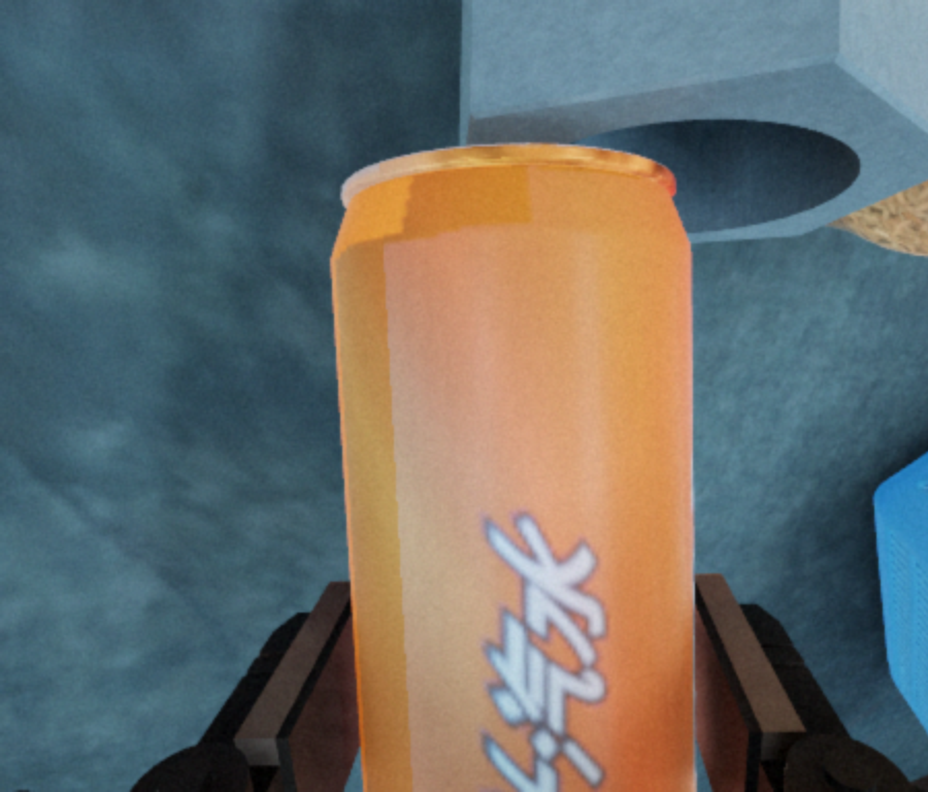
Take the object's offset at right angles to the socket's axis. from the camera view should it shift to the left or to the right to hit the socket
to the right

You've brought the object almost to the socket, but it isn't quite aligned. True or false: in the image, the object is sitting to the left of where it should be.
True

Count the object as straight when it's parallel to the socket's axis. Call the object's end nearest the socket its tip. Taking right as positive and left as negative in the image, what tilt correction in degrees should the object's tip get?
3°

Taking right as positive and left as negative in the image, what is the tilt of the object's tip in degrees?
-3°

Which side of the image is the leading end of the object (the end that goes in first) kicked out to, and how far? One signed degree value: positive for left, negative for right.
3°

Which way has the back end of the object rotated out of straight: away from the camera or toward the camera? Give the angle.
Away from the camera, 6°

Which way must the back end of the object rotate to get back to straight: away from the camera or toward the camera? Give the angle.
Toward the camera, 6°

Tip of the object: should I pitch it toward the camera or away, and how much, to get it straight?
Away, 6°

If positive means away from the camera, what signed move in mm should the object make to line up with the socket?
+13.5 mm
